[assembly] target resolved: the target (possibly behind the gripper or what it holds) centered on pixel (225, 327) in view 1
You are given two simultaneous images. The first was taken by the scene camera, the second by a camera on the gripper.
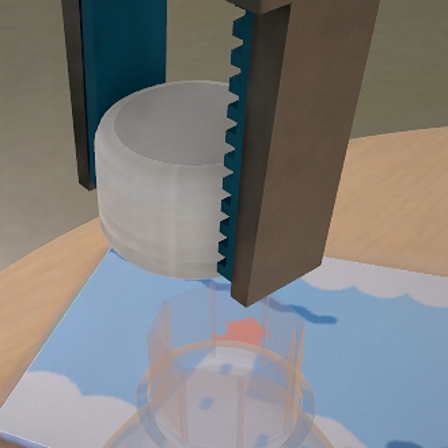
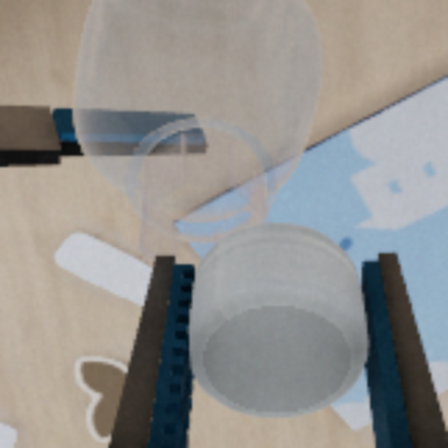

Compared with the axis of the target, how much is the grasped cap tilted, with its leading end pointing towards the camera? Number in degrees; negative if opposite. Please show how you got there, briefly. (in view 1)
If it were straight, the grasped cap would be seen about 57° from end-on
It's seen about 52° from end-on
Its back end leans 57 - 52 = 5° nearer to the camera, so its leading end points further from the camera
Final answer: -5

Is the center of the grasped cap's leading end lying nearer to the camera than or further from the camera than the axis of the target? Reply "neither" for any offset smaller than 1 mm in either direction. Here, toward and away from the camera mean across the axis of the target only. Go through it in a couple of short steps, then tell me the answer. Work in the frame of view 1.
View 1: leading end at (191, 226), target at (225, 327)
View 2: leading end at (276, 283), target at (203, 232)
Let g be the gap along the axis, d the offset away from view 1's camera, and s the offset to the right in view 1
s ≈ -5.8 mm
In view 1 it looks 18.1 mm out along the axis: 0.77 g + 0.64 d + 0.02 s = 18.1
In view 2 it looks 13.9 mm across the axis (right is positive): 0.76 d - 0.65 s = 13.9
Solving: g = 12.6 mm, d = 13.3 mm
Final answer: Further
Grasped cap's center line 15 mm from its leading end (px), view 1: (192, 156)
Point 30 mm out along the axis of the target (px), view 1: (225, 177)
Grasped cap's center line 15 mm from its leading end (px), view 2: (276, 335)
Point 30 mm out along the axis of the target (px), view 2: (208, 334)
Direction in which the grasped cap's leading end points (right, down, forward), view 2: [-0.01, -0.56, 0.83]
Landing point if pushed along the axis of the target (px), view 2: (270, 244)
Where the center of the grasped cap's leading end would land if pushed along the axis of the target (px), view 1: (192, 282)
